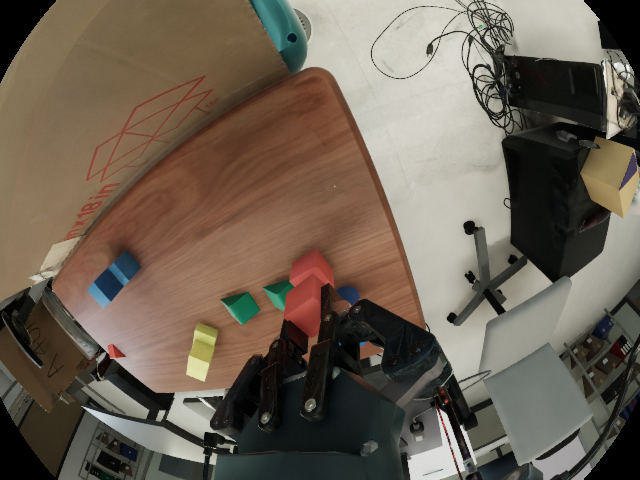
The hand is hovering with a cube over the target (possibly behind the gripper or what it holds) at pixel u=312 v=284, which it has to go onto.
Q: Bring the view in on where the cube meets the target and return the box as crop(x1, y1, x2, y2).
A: crop(260, 230, 380, 350)
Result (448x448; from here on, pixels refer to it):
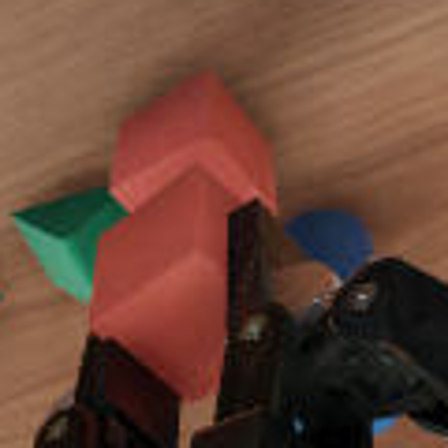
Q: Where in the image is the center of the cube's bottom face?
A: (194, 240)
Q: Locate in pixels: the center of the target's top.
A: (194, 204)
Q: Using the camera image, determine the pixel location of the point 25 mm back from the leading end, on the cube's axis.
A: (197, 319)
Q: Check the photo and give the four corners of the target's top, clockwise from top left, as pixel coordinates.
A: (106, 192), (208, 132), (280, 216), (181, 269)
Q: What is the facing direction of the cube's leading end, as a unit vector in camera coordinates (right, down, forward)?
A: [-0.05, -0.42, 0.91]
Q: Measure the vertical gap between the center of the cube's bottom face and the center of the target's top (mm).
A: 22.3 mm
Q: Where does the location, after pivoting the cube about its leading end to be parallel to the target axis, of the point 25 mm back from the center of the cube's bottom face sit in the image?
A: (193, 324)
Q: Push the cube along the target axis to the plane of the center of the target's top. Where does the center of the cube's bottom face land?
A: (194, 178)
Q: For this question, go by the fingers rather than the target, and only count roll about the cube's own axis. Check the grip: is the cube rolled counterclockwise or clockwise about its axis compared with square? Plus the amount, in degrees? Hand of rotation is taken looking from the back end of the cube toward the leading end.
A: Counterclockwise, 5 degrees
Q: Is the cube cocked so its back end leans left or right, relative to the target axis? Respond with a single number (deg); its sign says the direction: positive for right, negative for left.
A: +2
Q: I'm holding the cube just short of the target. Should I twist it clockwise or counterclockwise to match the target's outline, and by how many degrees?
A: Clockwise, 6 degrees.
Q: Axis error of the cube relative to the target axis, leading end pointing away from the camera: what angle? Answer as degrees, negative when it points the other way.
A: +3
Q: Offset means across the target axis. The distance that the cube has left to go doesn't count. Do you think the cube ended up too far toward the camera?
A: Yes
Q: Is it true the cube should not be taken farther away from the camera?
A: No
